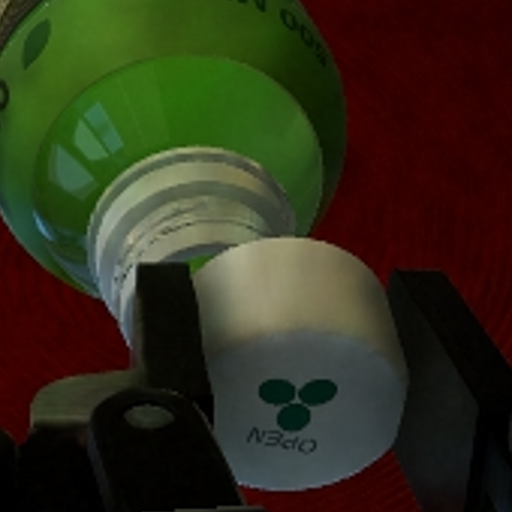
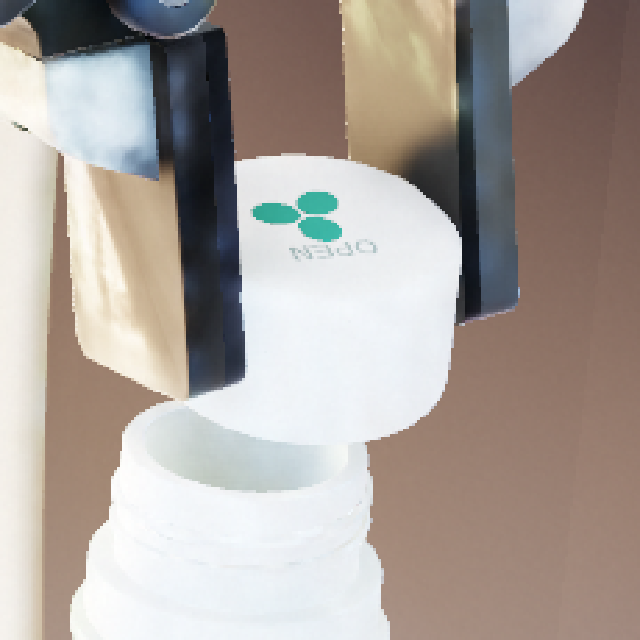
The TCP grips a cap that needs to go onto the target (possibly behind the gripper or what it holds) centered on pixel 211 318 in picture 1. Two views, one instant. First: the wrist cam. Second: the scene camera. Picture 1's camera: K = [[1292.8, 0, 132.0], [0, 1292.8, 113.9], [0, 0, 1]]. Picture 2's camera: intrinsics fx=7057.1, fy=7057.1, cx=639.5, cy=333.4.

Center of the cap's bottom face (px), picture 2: [299, 370]
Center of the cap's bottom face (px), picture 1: [277, 320]
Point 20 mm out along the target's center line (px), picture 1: [234, 408]
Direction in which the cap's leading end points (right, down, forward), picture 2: [-0.12, 0.84, 0.52]

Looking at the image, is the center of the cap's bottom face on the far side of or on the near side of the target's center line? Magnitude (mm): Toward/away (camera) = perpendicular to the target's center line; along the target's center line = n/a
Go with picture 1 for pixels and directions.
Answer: 0.5 mm to the near side
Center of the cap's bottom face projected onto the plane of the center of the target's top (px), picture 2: [295, 418]

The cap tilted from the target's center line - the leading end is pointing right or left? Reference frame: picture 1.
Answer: Right
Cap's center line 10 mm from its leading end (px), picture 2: [309, 287]

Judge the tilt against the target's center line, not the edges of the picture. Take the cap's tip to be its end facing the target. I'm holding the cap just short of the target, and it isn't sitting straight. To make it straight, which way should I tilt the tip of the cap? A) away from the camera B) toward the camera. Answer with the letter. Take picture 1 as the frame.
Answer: A
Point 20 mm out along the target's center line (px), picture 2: [262, 265]
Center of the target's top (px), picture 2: [246, 445]
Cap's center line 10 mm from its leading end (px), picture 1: [287, 371]
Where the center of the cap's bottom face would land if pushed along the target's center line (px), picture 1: [270, 298]
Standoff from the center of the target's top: 5.5 mm

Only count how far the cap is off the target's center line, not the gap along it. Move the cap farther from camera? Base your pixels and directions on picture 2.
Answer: No

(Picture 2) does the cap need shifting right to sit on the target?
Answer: no

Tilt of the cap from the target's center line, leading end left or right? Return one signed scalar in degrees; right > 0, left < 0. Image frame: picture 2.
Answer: -1.1
